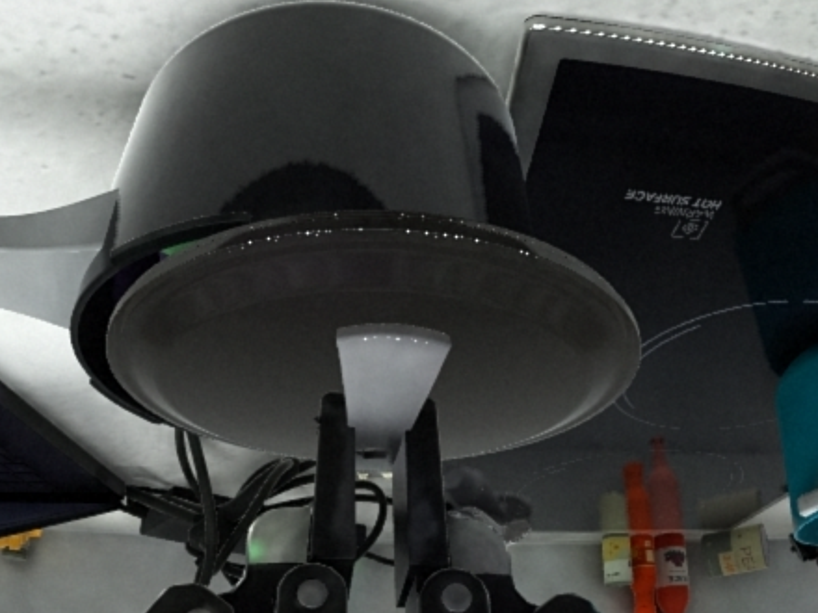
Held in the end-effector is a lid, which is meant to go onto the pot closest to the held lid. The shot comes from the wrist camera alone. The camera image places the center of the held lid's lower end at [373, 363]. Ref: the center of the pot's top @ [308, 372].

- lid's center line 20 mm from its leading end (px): [372, 451]
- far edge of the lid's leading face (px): [361, 445]
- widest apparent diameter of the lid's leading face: 517 px
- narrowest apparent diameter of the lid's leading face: 237 px
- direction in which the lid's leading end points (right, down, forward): [0.00, -0.94, 0.35]
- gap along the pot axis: 4.7 mm
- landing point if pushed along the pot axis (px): [373, 344]

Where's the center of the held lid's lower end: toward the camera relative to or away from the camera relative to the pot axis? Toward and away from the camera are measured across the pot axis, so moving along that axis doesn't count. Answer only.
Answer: toward

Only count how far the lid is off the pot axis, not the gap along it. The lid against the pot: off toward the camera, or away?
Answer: toward the camera

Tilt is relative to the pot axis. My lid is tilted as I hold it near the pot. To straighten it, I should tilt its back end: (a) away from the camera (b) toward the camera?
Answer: b

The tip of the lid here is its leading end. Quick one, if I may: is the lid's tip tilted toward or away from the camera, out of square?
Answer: Toward
